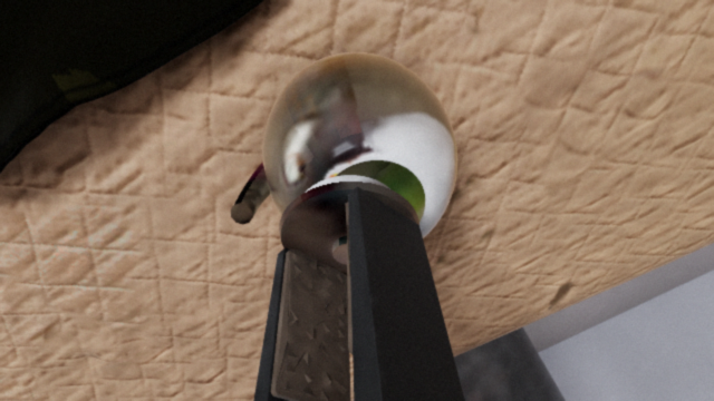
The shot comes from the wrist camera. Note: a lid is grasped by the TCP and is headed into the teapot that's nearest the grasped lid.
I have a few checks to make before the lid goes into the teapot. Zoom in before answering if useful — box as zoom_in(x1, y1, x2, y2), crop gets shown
zoom_in(150, 0, 460, 310)
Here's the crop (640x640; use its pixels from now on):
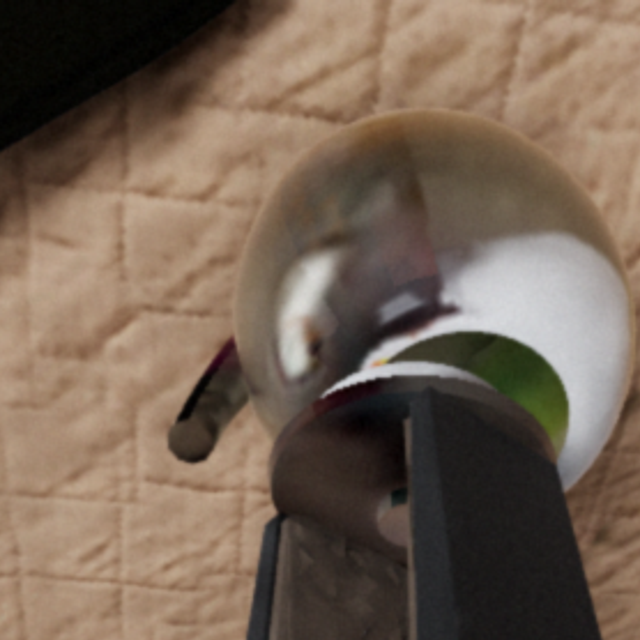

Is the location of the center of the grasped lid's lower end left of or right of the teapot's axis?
left

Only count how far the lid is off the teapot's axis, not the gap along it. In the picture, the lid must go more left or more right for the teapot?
More right

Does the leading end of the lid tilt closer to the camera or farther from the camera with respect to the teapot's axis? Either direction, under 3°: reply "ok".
closer

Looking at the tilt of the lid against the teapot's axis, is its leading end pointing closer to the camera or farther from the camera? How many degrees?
closer, 11.9°

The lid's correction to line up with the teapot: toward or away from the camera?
Away
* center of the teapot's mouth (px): (461, 430)
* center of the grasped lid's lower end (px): (411, 441)
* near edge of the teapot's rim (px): (441, 333)
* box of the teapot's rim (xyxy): [351, 331, 568, 517]
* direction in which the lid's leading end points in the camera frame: [-0.04, -0.71, 0.71]
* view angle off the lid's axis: 46.8°
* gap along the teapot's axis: 9 mm
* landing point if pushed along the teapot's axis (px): (406, 412)
